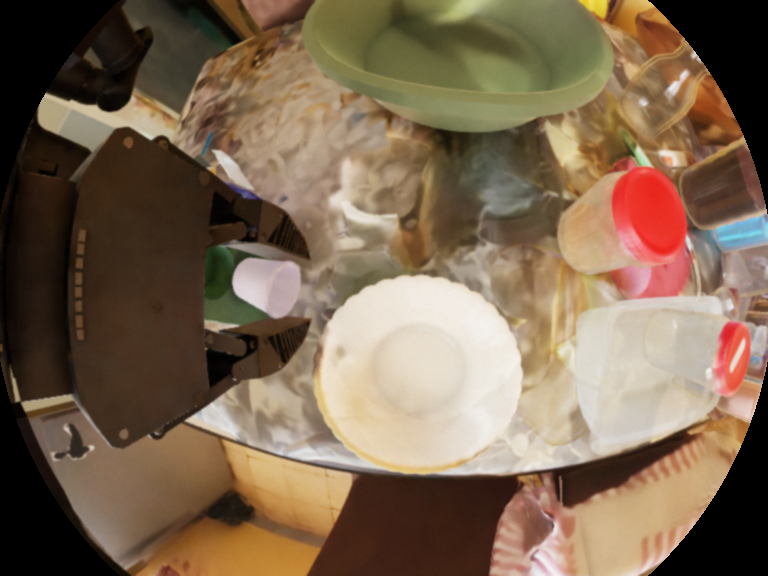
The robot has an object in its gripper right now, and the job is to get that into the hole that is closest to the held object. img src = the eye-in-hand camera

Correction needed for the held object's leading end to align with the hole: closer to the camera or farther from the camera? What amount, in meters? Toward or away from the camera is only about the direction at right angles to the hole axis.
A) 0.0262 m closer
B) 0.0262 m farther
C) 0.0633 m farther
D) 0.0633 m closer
A

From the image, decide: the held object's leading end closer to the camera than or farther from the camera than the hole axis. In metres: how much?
0.0262 m farther

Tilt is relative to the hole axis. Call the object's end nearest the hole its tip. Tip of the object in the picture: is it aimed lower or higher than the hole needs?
higher

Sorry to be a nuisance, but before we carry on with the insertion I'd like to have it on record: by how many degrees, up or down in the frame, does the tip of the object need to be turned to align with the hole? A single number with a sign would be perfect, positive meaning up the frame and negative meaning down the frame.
-5°

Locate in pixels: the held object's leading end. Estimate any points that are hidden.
(245, 277)

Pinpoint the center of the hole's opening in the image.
(216, 272)

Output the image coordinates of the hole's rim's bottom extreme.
(210, 300)

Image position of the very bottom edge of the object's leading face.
(240, 296)

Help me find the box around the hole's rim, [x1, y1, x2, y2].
[195, 244, 234, 300]

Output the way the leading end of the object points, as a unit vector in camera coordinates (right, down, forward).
[-0.95, -0.26, 0.19]

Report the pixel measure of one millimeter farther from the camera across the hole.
1.0

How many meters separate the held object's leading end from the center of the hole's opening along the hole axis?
0.0054 m

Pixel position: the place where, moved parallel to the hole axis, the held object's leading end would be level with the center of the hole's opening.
(240, 276)
